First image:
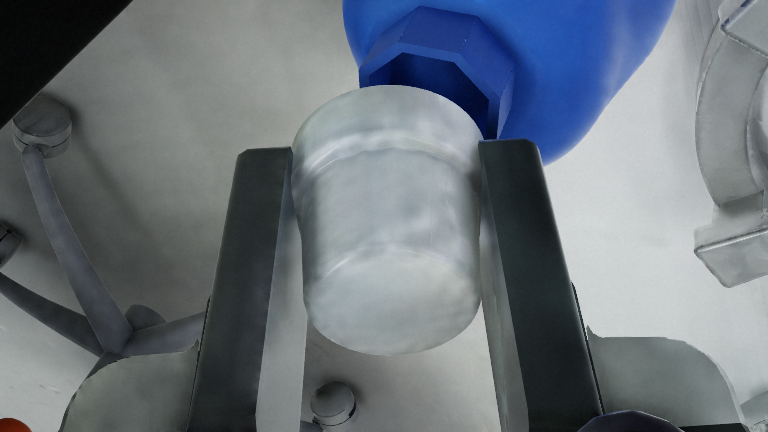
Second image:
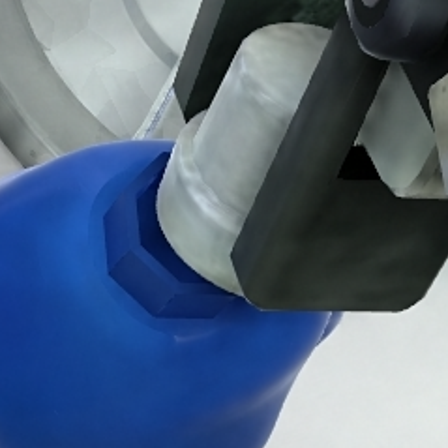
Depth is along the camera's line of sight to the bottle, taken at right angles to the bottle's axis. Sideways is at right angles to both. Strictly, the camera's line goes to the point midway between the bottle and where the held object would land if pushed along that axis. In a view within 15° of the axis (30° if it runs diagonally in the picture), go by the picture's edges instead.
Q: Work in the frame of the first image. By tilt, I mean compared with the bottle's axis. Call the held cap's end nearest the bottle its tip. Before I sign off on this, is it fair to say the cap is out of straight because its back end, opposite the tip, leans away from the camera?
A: No
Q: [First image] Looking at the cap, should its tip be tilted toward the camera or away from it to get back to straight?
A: toward
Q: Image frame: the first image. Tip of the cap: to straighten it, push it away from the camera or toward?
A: Toward
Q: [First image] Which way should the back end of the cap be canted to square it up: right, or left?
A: It should be canted left.
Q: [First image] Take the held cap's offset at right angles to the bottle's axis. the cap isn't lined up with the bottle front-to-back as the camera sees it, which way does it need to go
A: forward, toward the camera
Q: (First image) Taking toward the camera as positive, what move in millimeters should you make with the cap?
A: 5.4 mm
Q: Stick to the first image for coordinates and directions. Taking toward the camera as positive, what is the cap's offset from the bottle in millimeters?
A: -5.4 mm
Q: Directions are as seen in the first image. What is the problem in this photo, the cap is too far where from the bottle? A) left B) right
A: A
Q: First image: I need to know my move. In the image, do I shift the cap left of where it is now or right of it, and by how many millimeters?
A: Right of it, 1.2 mm
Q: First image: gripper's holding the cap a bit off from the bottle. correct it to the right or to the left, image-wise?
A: to the right
